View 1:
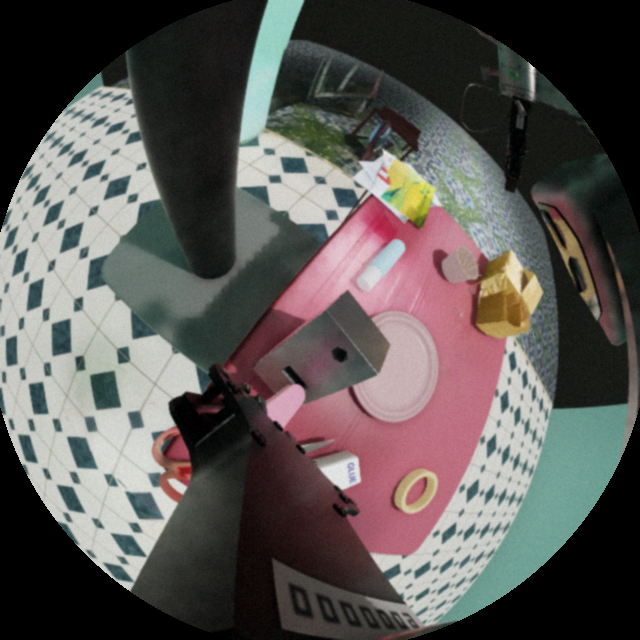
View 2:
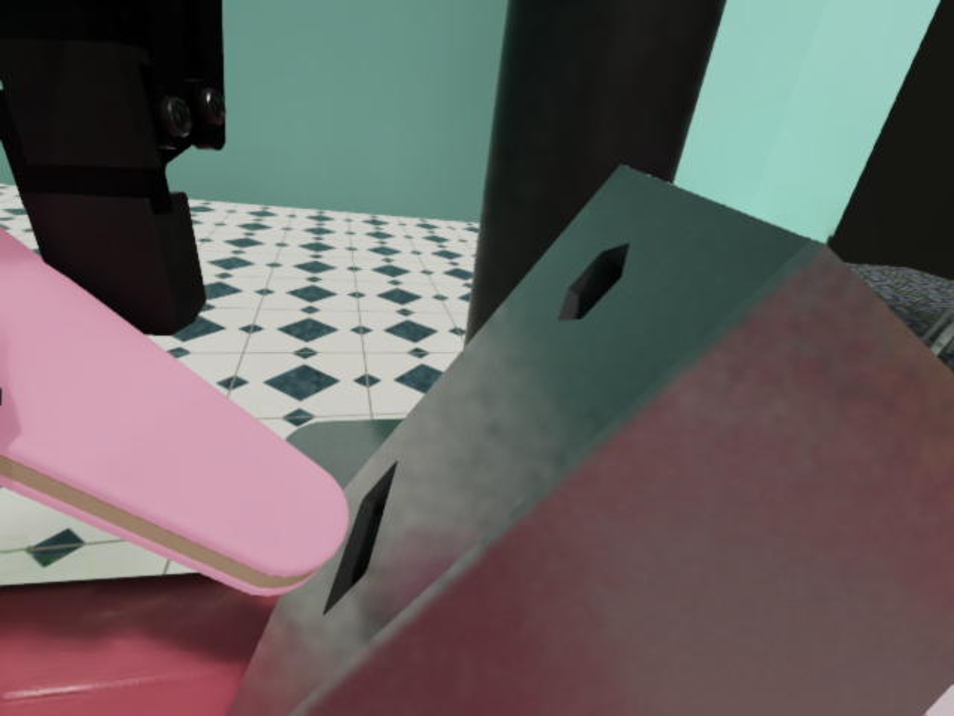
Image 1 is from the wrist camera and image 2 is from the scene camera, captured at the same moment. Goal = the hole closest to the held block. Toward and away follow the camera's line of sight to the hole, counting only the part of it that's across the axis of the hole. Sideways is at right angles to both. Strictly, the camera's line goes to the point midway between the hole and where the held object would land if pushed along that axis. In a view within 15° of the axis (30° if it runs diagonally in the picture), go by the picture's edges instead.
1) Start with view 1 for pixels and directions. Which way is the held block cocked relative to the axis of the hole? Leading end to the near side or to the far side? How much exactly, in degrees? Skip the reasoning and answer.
far side, 1°
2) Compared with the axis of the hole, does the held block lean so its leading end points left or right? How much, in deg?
right, 5°
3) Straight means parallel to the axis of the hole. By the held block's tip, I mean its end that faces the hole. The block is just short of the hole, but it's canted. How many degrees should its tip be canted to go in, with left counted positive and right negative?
+5°
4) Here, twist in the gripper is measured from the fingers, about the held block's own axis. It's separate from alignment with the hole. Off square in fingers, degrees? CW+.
+10°
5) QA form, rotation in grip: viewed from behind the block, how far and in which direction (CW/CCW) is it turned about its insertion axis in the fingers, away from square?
10° CW
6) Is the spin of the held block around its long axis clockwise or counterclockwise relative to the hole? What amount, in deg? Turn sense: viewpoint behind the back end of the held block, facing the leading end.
clockwise, 9°
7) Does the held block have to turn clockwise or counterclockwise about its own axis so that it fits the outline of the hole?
counterclockwise
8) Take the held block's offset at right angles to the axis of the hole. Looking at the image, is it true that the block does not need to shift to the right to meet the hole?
Yes
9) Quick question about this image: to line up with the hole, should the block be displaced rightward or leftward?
It should be displaced leftward.
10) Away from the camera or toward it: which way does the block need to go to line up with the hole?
toward
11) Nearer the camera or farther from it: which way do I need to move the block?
Nearer the camera.
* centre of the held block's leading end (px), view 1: (299, 389)
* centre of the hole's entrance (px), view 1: (294, 379)
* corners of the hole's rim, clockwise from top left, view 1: (281, 370), (289, 365), (309, 387), (300, 391)
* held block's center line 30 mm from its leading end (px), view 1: (276, 411)
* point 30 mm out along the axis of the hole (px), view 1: (273, 402)
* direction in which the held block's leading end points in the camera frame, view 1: [0.50, -0.36, 0.78]
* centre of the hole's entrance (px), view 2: (364, 529)
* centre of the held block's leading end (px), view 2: (331, 554)
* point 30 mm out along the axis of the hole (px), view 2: (190, 434)
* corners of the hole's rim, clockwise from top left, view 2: (398, 458), (366, 572), (321, 618), (362, 499)
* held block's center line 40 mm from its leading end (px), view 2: (72, 395)
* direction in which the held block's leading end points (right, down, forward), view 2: [0.79, 0.59, 0.17]
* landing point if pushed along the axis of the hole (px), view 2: (355, 567)
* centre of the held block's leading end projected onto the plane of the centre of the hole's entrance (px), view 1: (302, 385)
